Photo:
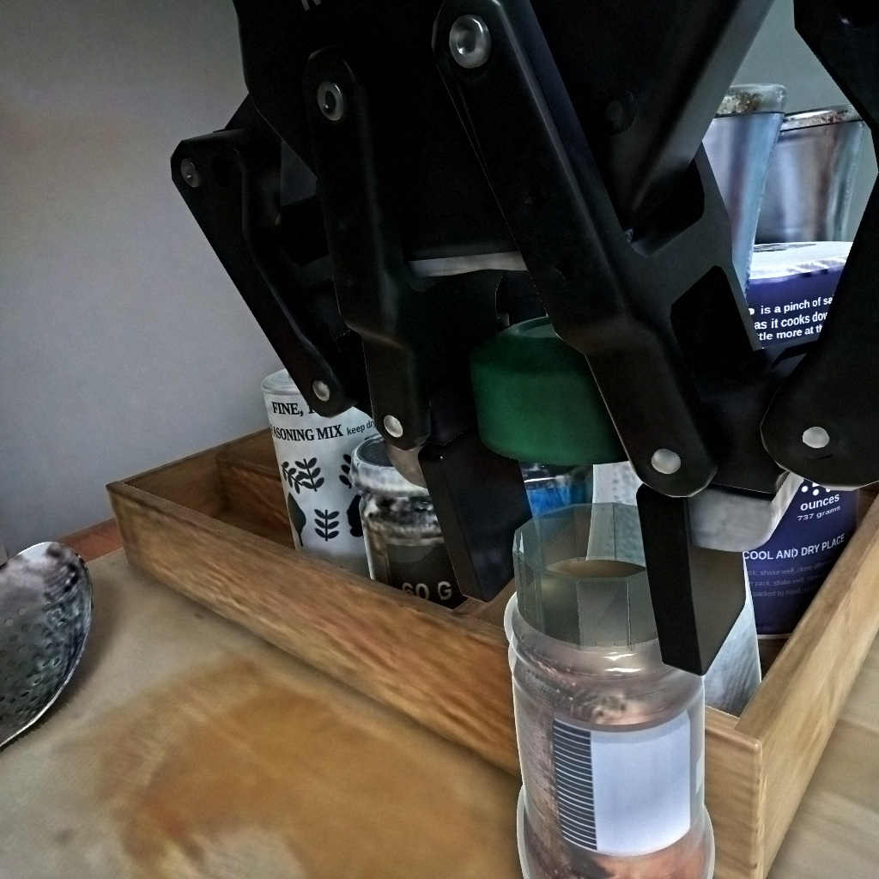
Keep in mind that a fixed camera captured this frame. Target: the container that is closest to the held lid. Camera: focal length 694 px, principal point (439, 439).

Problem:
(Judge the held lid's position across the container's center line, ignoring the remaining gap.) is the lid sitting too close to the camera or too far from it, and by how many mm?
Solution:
too close to the camera, 2.4 mm
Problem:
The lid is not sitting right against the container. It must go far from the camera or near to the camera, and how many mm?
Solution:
Far from the camera, by 2.4 mm.
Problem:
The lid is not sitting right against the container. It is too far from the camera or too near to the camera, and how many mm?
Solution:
Too near to the camera, by 2.4 mm.
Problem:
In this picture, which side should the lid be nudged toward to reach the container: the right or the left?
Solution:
It should be nudged toward the right.
